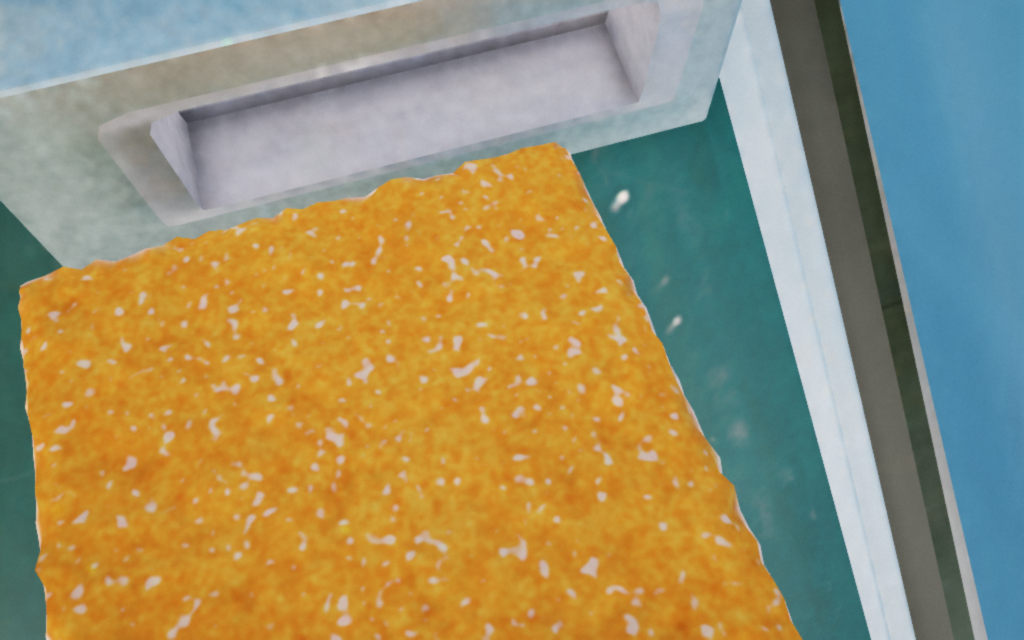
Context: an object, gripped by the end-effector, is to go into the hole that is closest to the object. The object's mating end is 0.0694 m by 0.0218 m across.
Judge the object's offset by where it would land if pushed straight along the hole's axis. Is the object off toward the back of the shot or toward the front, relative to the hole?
Toward the front

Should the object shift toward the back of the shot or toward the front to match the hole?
Toward the back

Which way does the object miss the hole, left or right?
left

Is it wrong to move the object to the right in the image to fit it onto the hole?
No

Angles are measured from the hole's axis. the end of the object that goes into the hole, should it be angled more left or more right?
right

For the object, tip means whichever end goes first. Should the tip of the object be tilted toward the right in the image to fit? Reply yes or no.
yes

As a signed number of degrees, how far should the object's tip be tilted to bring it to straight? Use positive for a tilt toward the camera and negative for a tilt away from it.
+6.7°

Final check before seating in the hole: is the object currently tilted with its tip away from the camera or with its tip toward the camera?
It is tilted with its tip 6.7° away from the camera.

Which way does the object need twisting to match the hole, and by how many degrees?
Counterclockwise, 2.2°

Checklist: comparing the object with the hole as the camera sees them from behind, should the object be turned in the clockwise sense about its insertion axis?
No

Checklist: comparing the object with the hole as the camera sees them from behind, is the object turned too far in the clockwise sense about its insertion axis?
Yes
